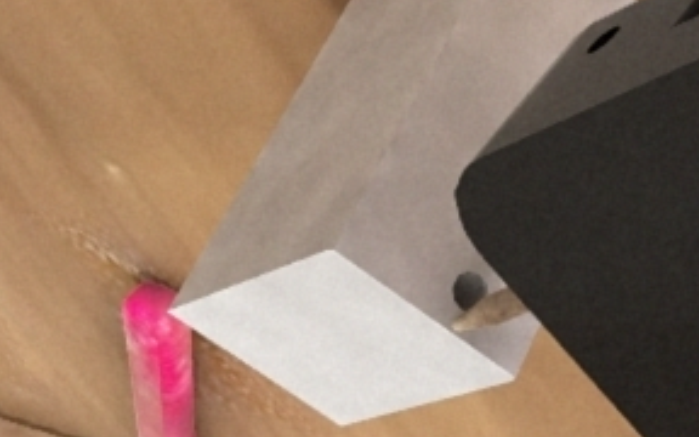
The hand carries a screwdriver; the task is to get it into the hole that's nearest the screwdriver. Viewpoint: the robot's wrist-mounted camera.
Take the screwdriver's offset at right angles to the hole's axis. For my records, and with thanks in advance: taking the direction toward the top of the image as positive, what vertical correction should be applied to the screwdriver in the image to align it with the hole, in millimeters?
+3.5 mm

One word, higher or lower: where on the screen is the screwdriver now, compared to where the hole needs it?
lower

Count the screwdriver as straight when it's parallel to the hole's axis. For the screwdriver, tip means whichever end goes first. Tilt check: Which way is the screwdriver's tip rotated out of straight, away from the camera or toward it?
The tip is rotated 8° toward the camera.

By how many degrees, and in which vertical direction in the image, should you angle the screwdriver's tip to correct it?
4° up

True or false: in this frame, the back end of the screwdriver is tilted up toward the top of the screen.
True

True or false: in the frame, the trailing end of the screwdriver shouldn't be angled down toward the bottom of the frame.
False

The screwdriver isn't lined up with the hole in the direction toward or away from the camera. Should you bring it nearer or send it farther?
Farther

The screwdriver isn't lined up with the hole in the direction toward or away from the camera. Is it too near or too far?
Too near

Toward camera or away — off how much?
3.5 mm toward the camera.
